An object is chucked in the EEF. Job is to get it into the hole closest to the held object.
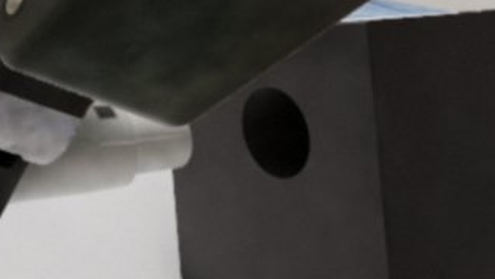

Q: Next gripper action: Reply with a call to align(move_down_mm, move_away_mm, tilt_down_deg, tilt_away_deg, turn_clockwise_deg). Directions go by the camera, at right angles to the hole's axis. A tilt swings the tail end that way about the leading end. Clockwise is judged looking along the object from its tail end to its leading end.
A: align(1.8, 0.7, 1, -1, 0)
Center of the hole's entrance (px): (273, 132)
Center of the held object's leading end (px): (176, 136)
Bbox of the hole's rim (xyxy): [241, 87, 309, 178]
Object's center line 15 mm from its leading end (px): (112, 143)
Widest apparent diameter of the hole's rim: 94 px
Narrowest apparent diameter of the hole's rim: 64 px
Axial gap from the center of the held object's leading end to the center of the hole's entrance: 0.0251 m
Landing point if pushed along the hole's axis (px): (273, 123)
